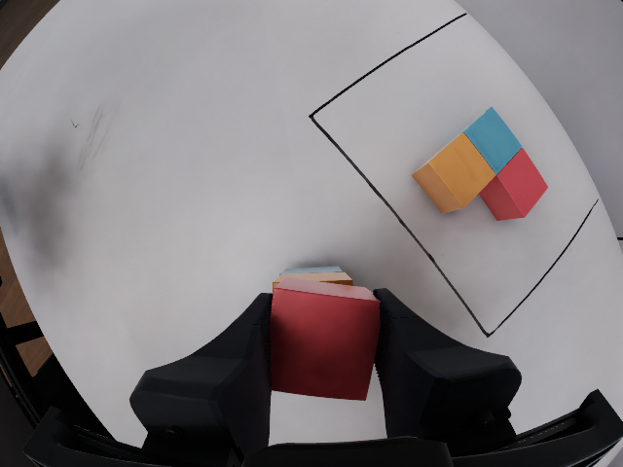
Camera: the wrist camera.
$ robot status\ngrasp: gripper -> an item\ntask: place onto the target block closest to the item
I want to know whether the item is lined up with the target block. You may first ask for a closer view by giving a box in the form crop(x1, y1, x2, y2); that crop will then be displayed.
crop(230, 210, 430, 410)
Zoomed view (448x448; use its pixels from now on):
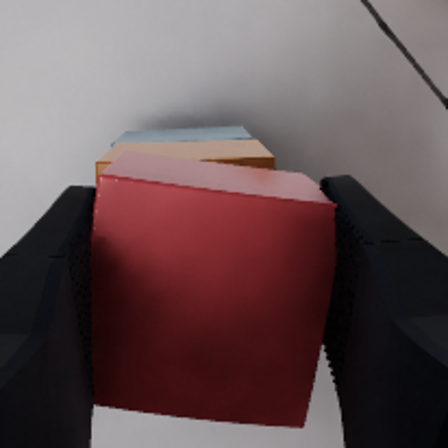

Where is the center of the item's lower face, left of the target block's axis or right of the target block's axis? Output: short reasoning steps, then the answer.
Leading end at (201, 251), target block at (186, 247)
Gap along the axis ≈ 2.9 mm
Pushed straight on, it lands at (201, 248)
Its miss has a component of 15.0 px right
Scale that way ≈ 4.49 px/mm
Offset = 15.0 / 4.49 = 3.3 mm
=> right

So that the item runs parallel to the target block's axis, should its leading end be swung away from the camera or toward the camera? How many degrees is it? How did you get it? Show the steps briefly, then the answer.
If it were straight, the item would be seen about 16° from end-on
It's seen about 14° from end-on
Its tail end leans 16 - 14 = 2° toward the camera, so its leading end points away from the camera
=> 2° toward

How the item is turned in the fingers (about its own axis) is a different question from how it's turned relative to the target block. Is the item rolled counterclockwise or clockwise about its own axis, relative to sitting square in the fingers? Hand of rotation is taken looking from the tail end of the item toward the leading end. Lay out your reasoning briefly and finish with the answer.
Across its leading end, its midline runs from (111, 238) to (291, 262)
Square in the fingers, that would run from (111, 252) to (292, 248)
So it's rolled about 9° clockwise
=> clockwise

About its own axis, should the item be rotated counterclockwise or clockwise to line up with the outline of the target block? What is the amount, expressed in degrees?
10° counterclockwise

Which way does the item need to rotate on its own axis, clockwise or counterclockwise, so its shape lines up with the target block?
counterclockwise

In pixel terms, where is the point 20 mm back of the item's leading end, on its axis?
(203, 277)

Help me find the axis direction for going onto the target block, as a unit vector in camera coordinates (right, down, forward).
[0.02, 0.03, 1.00]

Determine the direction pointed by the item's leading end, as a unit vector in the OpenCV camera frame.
[0.01, 0.05, 1.00]

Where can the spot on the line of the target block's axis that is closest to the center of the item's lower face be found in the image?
(186, 251)

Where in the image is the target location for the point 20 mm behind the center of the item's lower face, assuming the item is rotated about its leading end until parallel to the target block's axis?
(203, 279)
